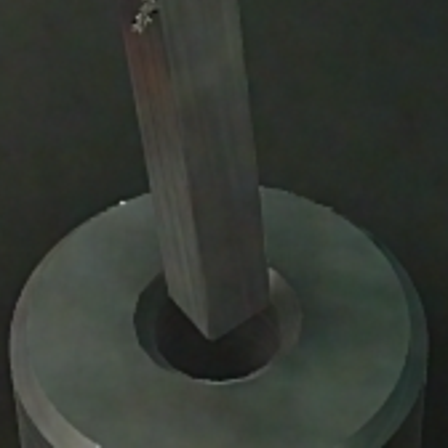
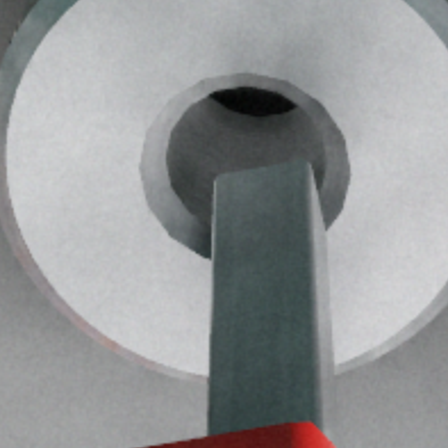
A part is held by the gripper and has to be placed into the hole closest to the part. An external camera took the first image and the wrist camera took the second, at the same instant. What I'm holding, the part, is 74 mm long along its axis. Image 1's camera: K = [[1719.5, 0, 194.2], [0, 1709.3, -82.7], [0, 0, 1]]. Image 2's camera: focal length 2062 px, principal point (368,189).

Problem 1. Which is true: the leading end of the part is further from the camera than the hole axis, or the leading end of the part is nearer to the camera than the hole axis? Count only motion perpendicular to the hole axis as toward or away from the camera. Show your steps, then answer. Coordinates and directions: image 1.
Image 1: leading end at (220,300), hole at (217,317)
Image 2: leading end at (270,205), hole at (245,171)
Let g be the gap along the axis, d the offset away from image 1's camera, and s the offset to the right in image 1
s ≈ 0.3 mm
In image 1 it looks 1.7 mm out along the axis: 0.66 g + 0.75 d = 1.7
In image 2 it looks 2.4 mm across the axis (right is positive): -0.96 d + 0.29 s = 2.4
Solving: g = 5.3 mm, d = -2.4 mm
Final answer: nearer
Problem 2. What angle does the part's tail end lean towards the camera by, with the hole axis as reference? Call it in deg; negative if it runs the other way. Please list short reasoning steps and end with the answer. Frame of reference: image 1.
If it were straight, the part would be seen about 42° from end-on
It's seen about 37° from end-on
Its tail end leans 42 - 37 = 5° nearer to the camera, so its leading end points further from the camera
Final answer: 5
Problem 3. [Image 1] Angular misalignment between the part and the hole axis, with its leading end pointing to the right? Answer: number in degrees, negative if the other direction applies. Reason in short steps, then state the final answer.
Leading end at (220,300)
30 mm back along its center line: (191,98)
If it were straight, that would be at (216,78)
The difference has a component of 25.3 px to the left
At about 10.96 px/mm, that's 25.3 / 10.96 = 2.3 mm
Its tail end leans asin(2.3 / 30) = 4° that way, so its leading end points to the right
Final answer: 4
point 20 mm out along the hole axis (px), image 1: (214,179)
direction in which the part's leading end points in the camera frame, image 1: [0.10, 0.76, 0.64]
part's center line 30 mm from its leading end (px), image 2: (274,431)
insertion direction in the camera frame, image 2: [0.00, -0.42, 0.91]
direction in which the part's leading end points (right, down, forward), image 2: [-0.05, -0.51, 0.86]
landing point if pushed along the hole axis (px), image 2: (273,178)
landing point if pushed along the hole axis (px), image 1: (221,334)
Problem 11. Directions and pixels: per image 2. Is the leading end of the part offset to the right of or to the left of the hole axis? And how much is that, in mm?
right, 2.4 mm
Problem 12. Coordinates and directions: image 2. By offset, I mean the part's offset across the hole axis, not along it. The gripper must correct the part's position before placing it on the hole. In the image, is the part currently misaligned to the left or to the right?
To the right
